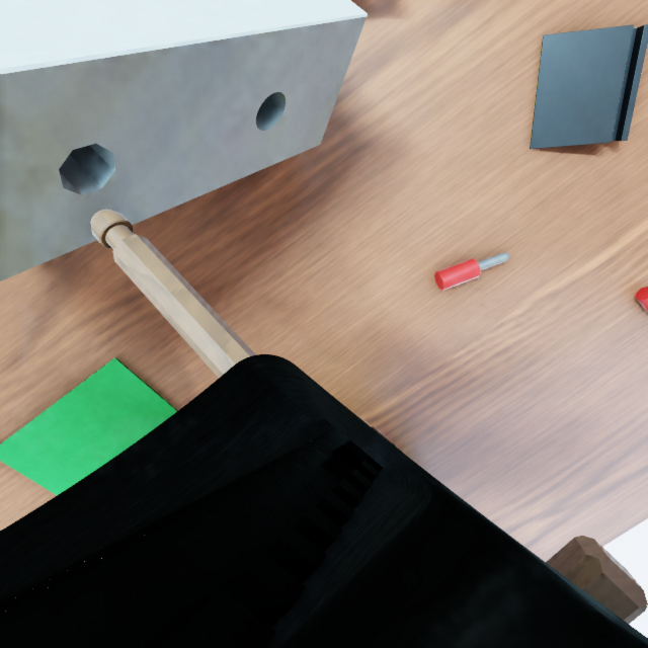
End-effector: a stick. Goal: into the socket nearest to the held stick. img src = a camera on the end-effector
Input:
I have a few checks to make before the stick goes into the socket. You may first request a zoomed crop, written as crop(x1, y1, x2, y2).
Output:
crop(0, 100, 220, 320)
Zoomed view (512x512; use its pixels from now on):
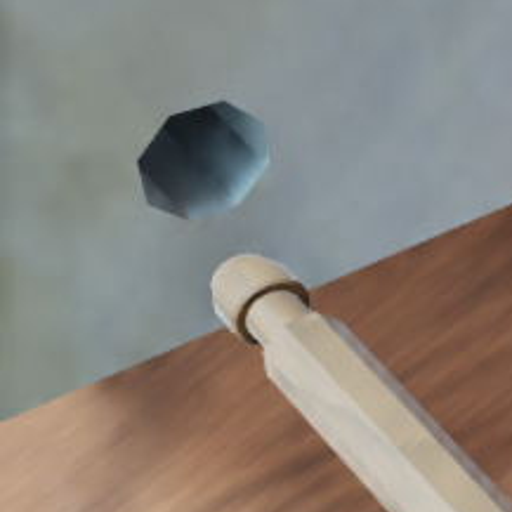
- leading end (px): (239,277)
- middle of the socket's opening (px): (206,163)
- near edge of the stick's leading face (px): (219,257)
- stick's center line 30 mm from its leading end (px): (420,475)
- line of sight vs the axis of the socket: 48°
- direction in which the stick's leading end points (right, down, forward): [-0.69, -0.68, 0.25]
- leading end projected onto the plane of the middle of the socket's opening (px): (142,177)
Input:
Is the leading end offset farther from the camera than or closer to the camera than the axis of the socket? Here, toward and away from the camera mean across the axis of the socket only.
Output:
closer
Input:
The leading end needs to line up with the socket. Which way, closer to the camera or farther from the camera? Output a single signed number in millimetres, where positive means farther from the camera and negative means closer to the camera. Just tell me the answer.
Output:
3.6
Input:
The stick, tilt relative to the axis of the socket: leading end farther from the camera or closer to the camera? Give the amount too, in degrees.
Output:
farther, 6°
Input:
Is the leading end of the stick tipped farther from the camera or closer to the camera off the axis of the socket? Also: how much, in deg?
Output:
farther, 6°
